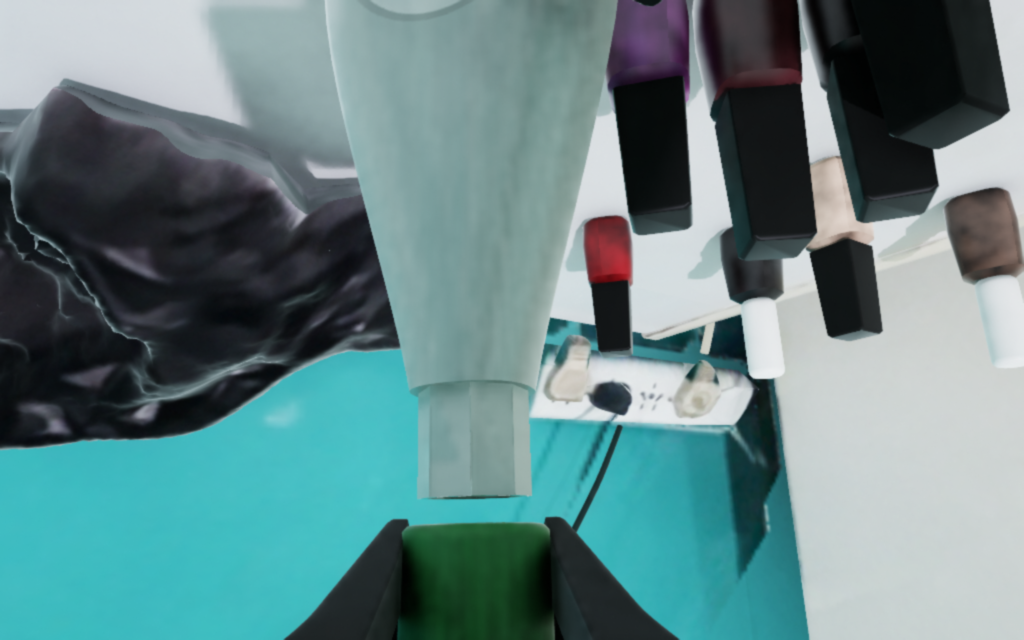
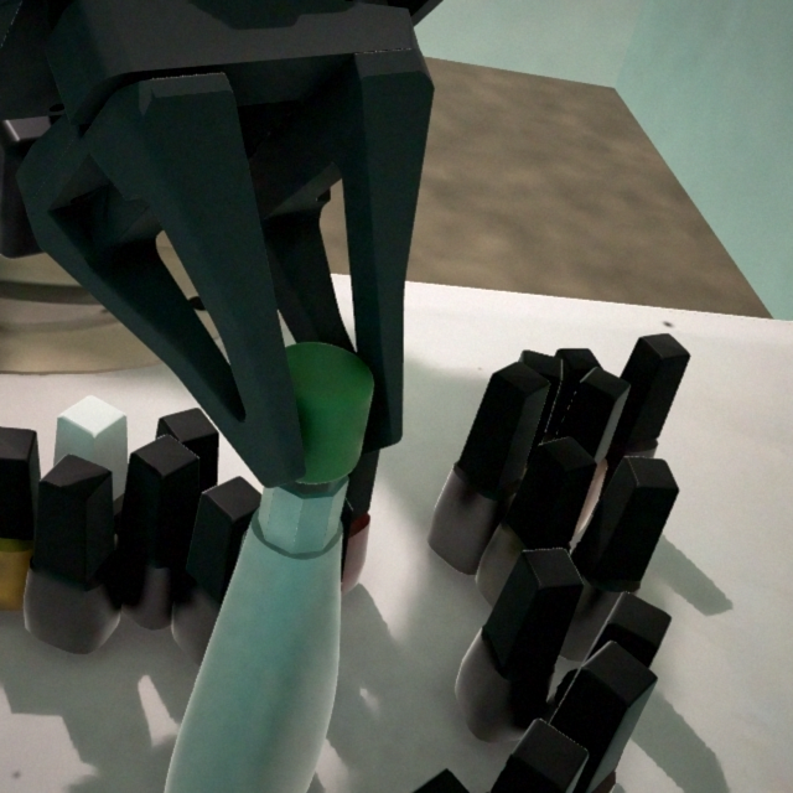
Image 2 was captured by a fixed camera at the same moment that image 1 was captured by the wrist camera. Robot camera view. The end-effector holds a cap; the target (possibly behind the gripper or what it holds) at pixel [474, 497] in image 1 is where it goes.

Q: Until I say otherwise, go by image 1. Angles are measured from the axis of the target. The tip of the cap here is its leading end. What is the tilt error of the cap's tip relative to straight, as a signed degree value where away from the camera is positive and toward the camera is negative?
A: +2°
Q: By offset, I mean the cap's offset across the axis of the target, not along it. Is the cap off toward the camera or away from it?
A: toward
